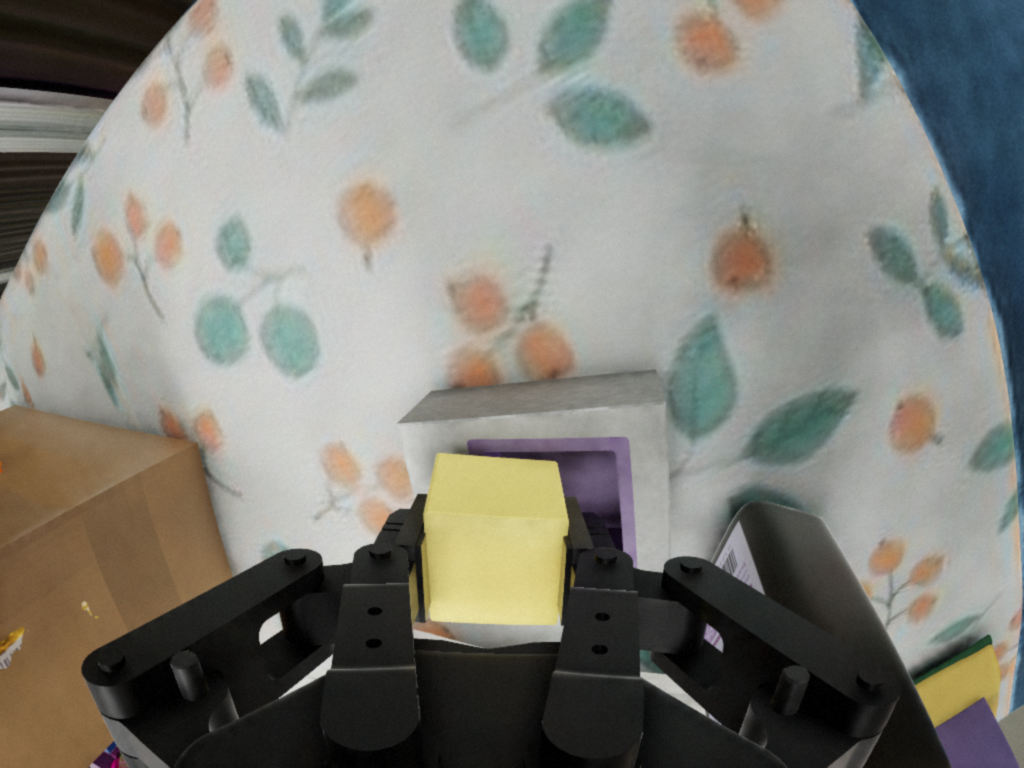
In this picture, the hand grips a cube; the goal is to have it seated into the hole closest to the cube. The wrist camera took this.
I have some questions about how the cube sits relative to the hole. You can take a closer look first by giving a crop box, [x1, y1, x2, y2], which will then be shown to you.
[290, 310, 690, 710]
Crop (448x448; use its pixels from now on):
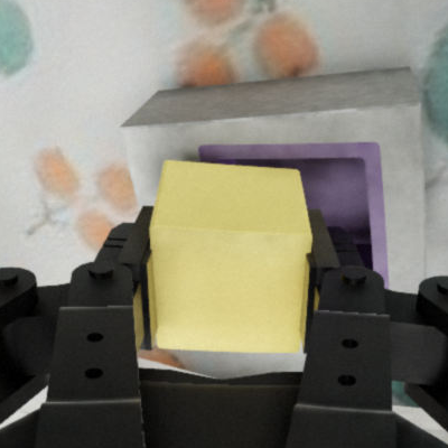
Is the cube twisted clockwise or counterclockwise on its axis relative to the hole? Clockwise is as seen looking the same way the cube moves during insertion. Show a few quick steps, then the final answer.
Across its leading end, its midline runs from (166, 221) to (296, 223)
Matched to the hole, that would run from (168, 230) to (296, 213)
So it's rolled about 10° clockwise
=> clockwise
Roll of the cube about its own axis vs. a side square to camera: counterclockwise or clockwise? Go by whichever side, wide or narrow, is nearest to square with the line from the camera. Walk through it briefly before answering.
Across its leading end, its midline runs from (166, 221) to (296, 223)
Square to the camera, that would run from (166, 219) to (296, 224)
So it's rolled about 2° counterclockwise
=> counterclockwise
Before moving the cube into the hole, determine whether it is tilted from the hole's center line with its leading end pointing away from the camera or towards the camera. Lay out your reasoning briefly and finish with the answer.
If it were straight, the cube would be seen about 33° from end-on
It's seen about 31° from end-on
Its rear end leans 33 - 31 = 2° towards the camera, so its leading end points away from the camera
=> away
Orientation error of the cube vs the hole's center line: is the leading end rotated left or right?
left
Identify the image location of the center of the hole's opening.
(297, 223)
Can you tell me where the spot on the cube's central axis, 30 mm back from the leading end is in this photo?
(229, 287)
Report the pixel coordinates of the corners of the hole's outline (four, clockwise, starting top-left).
(215, 160), (364, 149), (373, 280), (239, 285)
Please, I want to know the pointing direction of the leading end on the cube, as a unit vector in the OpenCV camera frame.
[-0.01, -0.29, 0.96]
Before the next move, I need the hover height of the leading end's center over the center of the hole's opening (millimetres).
4.2 mm
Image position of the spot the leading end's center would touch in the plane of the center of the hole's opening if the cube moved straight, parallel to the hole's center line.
(234, 215)
